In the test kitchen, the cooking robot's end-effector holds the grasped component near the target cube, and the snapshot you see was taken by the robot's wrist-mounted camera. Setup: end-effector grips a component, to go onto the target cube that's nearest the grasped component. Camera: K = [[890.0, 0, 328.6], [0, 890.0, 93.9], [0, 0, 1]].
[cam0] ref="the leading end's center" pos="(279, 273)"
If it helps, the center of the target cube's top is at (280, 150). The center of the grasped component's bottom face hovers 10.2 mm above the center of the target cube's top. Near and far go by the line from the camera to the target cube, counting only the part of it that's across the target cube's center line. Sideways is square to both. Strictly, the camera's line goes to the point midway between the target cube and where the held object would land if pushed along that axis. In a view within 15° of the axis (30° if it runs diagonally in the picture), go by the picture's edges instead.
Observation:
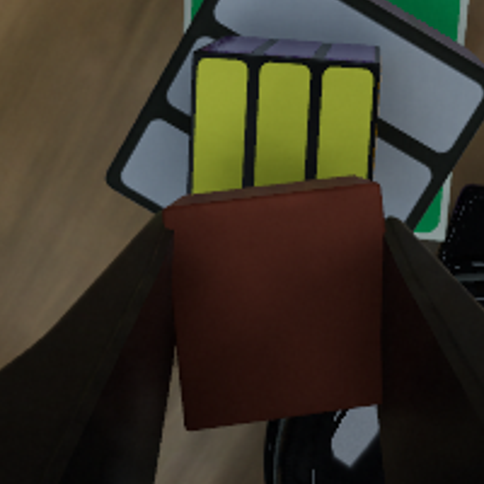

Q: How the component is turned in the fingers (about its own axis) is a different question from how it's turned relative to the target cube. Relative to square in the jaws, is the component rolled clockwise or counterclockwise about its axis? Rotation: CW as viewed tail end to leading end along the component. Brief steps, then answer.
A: Across its leading end, its midline runs from (189, 284) to (366, 262)
Square in the fingers, that would run from (189, 271) to (367, 275)
So it's rolled about 8° counterclockwise
Answer: counterclockwise
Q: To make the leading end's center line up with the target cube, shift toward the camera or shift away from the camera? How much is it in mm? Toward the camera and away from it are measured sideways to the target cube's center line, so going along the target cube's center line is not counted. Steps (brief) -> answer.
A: Leading end at (279, 273), target cube at (280, 150)
Gap along the axis ≈ 10.2 mm
Pushed straight on, it lands at (286, 250)
Its miss has a component of 91.5 px away from the camera
Scale that way ≈ 6.29 px/mm
Offset = 91.5 / 6.29 = 14.5 mm
Answer: toward, 14.5 mm
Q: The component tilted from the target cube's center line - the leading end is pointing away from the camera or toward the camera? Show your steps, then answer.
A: Leading end at (279, 273)
20 mm back along its center line: (282, 297)
If it were straight, that would be at (260, 330)
The difference has a component of 37.0 px toward the camera
At about 7.8 px/mm, that's 37.0 / 7.8 = 4.7 mm
Its tail end leans asin(4.7 / 20) = 14° that way, so its leading end points away from the camera
Answer: away
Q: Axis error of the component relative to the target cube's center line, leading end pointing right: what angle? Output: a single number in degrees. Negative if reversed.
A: -3
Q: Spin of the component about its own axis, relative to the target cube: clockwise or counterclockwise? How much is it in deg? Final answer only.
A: counterclockwise, 10 degrees
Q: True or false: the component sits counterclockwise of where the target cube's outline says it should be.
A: True.
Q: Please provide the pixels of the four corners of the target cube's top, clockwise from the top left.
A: (191, 50), (381, 63), (368, 247), (184, 233)
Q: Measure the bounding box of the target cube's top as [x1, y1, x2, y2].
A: [184, 50, 381, 247]
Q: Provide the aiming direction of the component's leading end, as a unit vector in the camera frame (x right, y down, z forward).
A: [-0.08, 0.06, 1.00]
